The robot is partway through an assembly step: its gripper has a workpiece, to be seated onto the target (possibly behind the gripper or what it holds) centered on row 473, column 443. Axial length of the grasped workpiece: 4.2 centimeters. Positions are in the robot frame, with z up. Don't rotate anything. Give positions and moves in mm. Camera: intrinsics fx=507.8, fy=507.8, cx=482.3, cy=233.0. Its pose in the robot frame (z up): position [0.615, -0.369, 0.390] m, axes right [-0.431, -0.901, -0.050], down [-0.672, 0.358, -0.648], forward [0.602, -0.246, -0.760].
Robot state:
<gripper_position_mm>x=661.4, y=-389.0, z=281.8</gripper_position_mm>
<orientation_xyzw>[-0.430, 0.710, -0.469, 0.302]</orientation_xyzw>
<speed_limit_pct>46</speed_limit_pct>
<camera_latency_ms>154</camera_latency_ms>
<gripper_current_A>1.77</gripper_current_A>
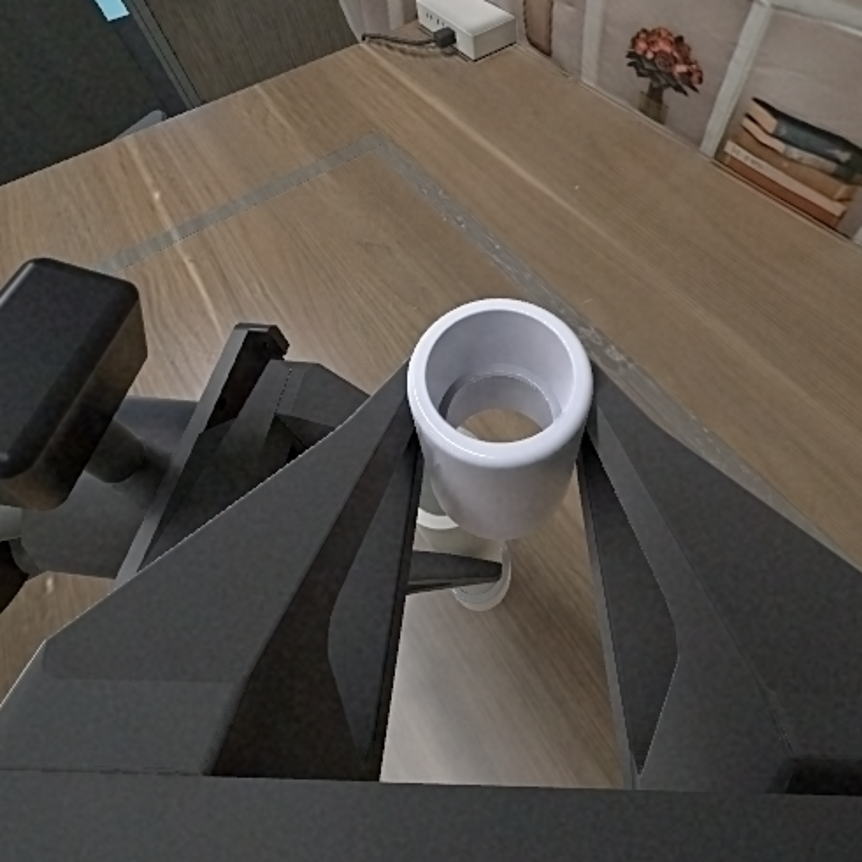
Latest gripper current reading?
1.77 A
